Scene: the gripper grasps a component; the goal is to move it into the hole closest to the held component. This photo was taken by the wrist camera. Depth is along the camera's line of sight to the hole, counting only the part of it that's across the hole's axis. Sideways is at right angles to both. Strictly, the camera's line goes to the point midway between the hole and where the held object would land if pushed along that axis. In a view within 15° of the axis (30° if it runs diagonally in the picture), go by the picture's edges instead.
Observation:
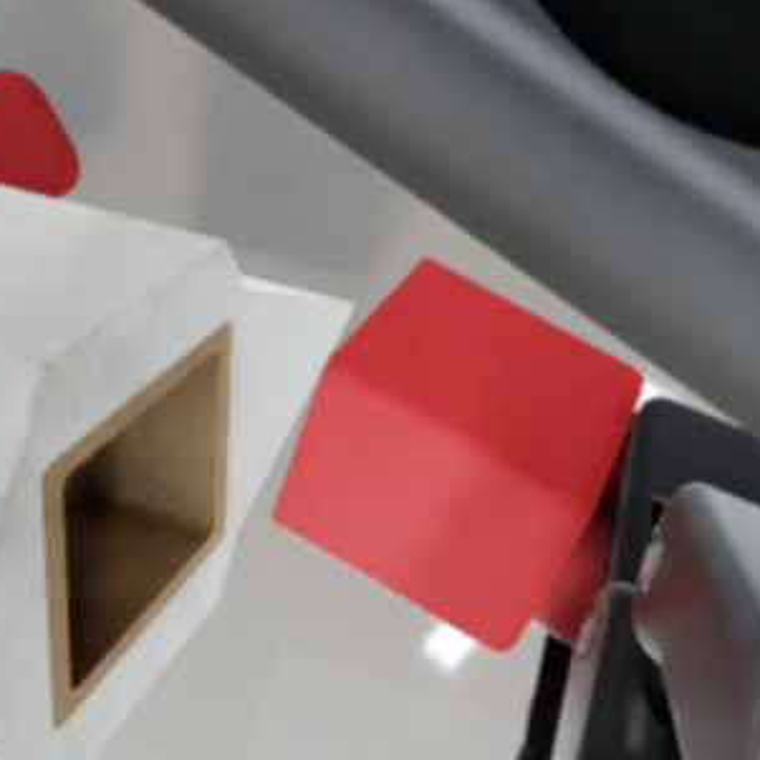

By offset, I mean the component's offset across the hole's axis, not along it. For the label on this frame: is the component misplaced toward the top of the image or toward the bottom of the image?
Top
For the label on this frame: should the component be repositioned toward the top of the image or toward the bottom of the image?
Bottom
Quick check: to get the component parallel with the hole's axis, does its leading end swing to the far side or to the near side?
far side
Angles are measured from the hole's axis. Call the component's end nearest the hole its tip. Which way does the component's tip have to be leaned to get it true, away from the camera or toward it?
Away
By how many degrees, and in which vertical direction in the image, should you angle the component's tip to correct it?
12.7° down
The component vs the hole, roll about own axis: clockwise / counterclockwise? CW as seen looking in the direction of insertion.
counterclockwise
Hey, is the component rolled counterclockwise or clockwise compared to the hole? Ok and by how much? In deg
4.9 degrees counterclockwise
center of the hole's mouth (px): (149, 509)
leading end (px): (351, 382)
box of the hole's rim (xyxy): [62, 347, 219, 695]
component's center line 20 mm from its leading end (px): (470, 449)
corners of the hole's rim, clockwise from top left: (62, 478), (219, 347), (214, 532), (71, 695)
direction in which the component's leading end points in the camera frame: [-0.88, -0.46, 0.12]
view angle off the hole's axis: 63.8 degrees
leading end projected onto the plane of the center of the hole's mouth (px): (205, 343)
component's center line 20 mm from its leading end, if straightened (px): (480, 418)
